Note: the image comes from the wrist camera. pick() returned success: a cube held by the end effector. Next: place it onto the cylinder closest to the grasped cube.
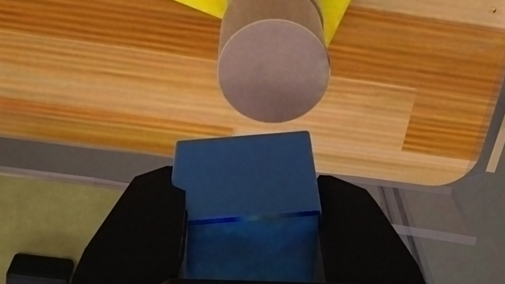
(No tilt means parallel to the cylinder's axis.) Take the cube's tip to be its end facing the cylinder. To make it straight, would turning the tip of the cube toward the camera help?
No
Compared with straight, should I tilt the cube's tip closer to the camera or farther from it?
Farther from the camera.
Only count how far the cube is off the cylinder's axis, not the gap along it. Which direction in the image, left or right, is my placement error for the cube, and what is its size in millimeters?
Left, 6.8 mm
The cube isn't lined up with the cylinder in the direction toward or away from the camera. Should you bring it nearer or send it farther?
Nearer
